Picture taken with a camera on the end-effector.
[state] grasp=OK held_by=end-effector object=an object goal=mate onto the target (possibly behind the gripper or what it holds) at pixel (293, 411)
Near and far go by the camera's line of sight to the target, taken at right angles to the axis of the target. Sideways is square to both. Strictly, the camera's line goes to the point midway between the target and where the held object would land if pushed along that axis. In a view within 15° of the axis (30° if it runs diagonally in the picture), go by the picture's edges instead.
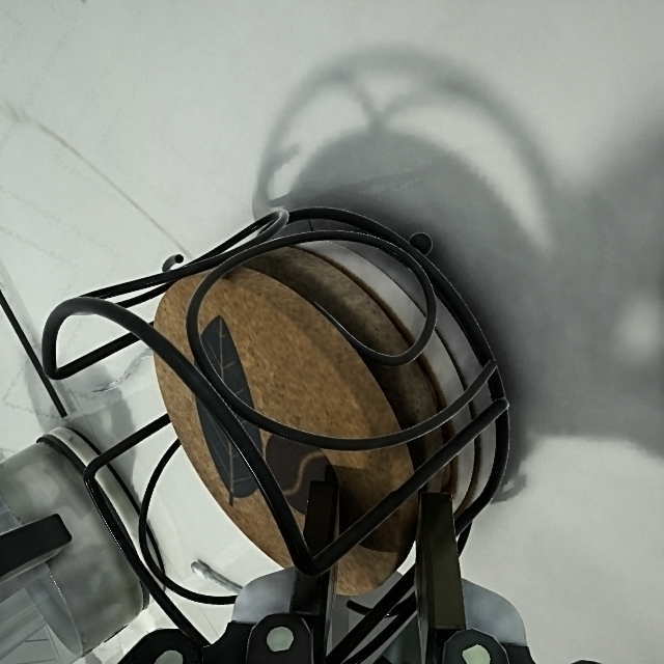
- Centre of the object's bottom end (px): [278, 428]
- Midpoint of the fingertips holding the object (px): [378, 513]
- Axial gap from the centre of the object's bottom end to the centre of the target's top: 10.9 mm
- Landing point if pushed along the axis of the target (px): [306, 410]
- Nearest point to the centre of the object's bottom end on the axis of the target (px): [267, 428]
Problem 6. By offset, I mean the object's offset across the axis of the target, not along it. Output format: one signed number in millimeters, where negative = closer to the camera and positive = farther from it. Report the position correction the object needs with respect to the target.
5.8
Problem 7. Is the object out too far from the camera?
No
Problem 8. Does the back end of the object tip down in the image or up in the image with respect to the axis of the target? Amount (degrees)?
1° down
